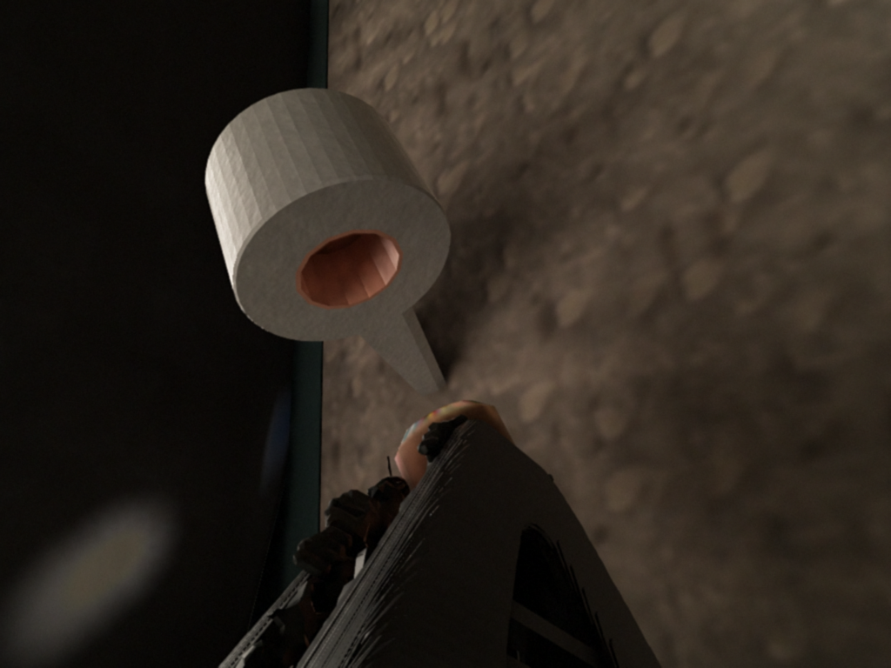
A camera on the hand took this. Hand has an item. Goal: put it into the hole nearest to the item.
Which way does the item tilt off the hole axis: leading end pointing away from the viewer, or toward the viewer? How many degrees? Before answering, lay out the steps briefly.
If it were straight, the item would be seen about 68° from end-on
It's seen about 74° from end-on
Its rear end leans 74 - 68 = 6° away from the viewer, so its leading end points toward the viewer
Answer: toward, 6°
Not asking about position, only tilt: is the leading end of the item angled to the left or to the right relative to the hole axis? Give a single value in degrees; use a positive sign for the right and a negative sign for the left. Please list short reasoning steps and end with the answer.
Leading end at (439, 420)
10 mm back along its center line: (470, 483)
If it were straight, that would be at (469, 482)
The difference has a component of 0.5 px to the right
At about 7.31 px/mm, that's 0.5 / 7.31 = 0.1 mm
Its rear end leans asin(0.1 / 10) = 1° that way, so its leading end points to the left
Answer: -1
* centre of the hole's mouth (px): (351, 271)
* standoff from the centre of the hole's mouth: 32.7 mm
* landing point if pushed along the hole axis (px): (366, 265)
